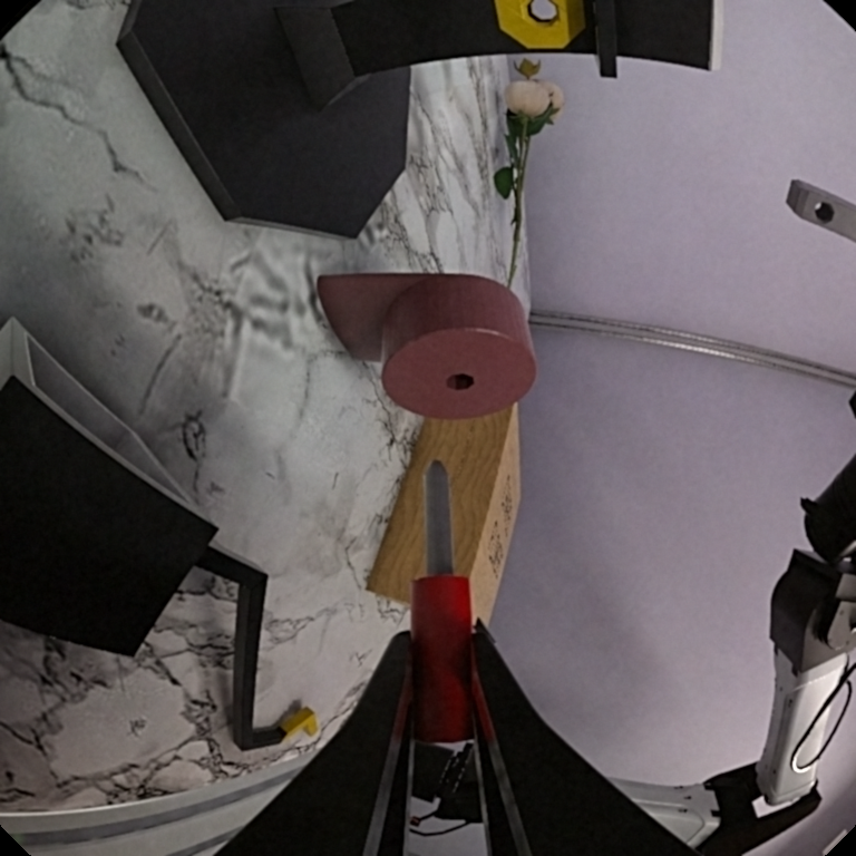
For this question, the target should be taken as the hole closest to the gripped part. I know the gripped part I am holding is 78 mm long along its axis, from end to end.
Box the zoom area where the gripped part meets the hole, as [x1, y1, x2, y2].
[320, 300, 570, 550]
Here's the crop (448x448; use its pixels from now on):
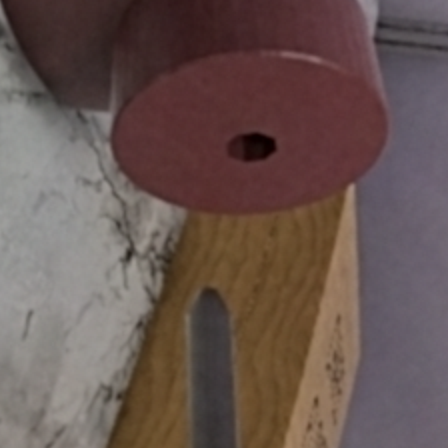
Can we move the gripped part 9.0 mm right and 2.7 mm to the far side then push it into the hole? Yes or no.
No. Swing the gripped part's rear end 6° to the far side, pivoting on its leading end. Then make that move, and guide it straight in.
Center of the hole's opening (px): (251, 147)
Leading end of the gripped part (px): (208, 290)
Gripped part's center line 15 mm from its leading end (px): (211, 373)
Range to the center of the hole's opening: 13.8 cm
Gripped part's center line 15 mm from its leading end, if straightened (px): (211, 376)
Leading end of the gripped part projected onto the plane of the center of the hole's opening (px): (203, 142)
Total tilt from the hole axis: 6°
